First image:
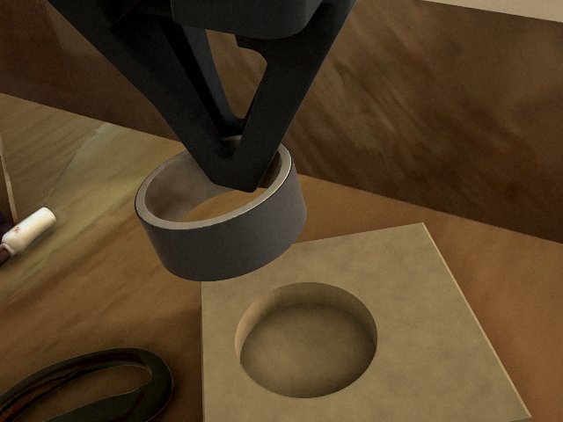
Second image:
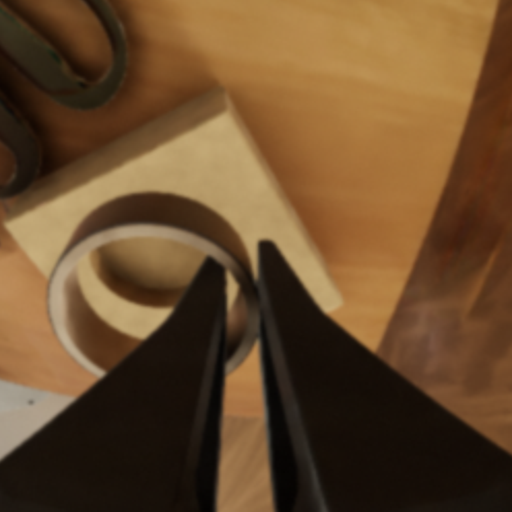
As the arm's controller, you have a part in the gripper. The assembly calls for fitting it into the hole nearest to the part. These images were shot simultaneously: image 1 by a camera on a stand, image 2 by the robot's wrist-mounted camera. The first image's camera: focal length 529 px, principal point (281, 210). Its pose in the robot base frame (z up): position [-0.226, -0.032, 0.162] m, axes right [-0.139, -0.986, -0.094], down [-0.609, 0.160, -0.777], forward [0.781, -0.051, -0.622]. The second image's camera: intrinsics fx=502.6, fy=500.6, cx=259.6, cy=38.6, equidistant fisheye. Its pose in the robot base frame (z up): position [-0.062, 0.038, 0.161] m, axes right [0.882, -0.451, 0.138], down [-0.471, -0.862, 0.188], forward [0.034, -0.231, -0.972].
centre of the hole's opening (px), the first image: (305, 334)
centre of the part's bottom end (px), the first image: (231, 227)
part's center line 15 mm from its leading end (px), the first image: (215, 185)
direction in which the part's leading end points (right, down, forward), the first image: [0.24, 0.78, 0.58]
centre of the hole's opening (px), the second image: (157, 256)
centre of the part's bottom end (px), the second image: (157, 277)
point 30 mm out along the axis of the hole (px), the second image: (153, 318)
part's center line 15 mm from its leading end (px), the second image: (153, 311)
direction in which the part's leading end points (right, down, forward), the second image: [-0.13, -0.04, 0.99]
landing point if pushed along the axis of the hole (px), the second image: (163, 201)
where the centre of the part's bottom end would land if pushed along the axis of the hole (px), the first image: (249, 313)
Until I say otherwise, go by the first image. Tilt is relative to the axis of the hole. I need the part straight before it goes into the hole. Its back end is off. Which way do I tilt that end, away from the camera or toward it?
Toward the camera.
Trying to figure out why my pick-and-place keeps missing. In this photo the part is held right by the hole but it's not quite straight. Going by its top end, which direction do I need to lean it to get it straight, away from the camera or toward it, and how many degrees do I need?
Toward the camera, 3.4°
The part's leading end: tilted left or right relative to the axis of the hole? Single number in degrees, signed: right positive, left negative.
8.0
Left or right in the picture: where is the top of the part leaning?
Left
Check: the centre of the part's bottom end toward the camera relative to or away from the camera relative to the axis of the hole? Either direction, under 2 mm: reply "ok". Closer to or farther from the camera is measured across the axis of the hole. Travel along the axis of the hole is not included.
away
